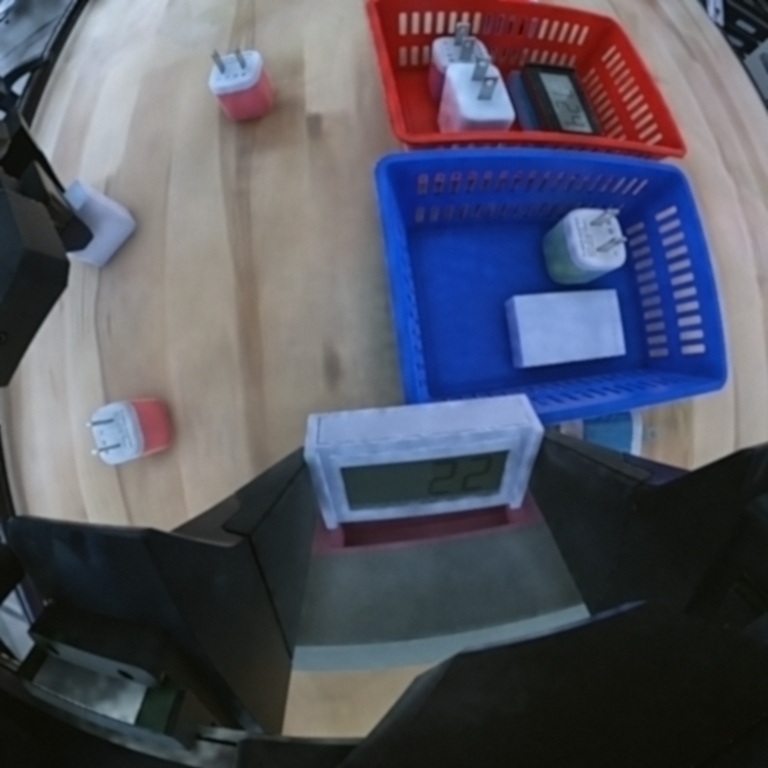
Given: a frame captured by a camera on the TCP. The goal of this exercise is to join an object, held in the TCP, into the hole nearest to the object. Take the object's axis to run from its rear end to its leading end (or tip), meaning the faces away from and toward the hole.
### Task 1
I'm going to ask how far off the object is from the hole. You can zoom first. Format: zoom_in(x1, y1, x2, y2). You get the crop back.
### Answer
zoom_in(260, 370, 580, 690)
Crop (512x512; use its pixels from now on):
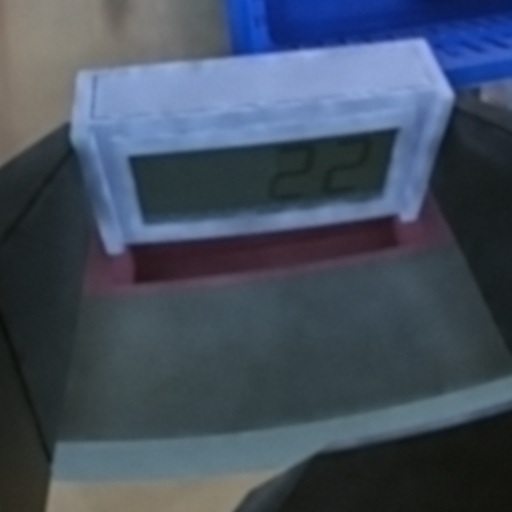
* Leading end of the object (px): (260, 210)
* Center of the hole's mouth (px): (266, 229)
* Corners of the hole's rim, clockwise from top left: (116, 211), (400, 171), (428, 240), (112, 285)
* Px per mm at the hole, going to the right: 4.9
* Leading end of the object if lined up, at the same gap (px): (263, 198)
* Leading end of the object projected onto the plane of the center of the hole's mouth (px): (263, 241)
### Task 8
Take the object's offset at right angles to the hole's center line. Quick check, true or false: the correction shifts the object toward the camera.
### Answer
False
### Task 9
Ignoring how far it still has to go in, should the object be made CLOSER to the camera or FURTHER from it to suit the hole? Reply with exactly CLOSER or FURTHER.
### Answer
FURTHER
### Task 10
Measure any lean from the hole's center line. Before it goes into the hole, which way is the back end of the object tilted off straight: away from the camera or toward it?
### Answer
The back end is tilted 5° toward the camera.
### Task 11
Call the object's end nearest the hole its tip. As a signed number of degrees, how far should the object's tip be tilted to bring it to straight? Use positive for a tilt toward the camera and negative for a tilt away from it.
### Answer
+5°
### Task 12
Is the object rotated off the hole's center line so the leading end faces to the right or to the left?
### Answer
Left
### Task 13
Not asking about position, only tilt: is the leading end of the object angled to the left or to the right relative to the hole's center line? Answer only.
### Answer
Left
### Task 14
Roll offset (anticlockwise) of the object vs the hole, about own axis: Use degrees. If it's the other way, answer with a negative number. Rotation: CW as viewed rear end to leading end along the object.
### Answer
0
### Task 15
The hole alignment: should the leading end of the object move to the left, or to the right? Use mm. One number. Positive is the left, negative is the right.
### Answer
-1
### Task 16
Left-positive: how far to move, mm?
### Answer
-1 mm
